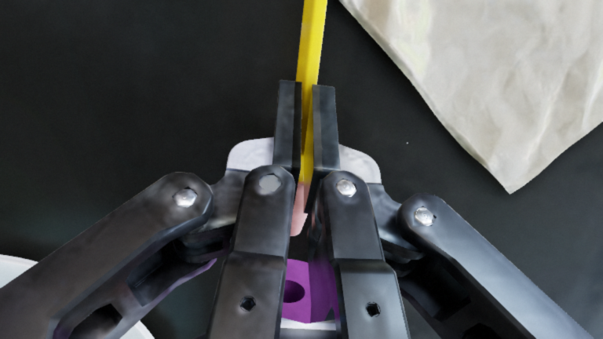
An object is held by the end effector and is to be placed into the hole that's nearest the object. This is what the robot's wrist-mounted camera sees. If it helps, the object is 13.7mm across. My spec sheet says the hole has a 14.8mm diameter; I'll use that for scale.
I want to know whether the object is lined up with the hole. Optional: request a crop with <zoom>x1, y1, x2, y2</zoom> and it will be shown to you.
<zoom>230, 209, 360, 339</zoom>
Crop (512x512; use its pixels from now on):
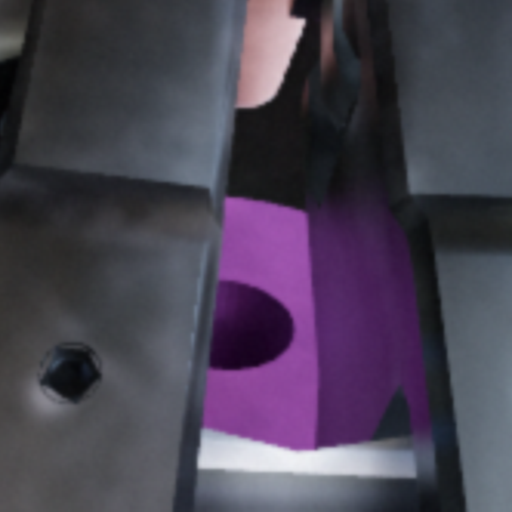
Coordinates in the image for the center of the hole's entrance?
[222, 322]
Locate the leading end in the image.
[231, 97]
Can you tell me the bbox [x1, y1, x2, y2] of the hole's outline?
[148, 279, 294, 370]
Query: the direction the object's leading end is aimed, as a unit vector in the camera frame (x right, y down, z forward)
[-0.11, 0.95, 0.30]
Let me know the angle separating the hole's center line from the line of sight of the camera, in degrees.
55°
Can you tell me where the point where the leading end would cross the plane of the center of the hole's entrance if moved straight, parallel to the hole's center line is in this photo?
[206, 320]
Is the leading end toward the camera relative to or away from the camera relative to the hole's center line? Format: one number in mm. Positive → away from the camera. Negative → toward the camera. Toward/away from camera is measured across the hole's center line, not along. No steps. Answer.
0.1
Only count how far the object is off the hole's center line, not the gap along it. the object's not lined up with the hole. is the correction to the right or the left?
to the right
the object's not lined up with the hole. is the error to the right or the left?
to the left
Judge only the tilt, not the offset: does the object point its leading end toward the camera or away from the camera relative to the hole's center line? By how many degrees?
Away, 1°
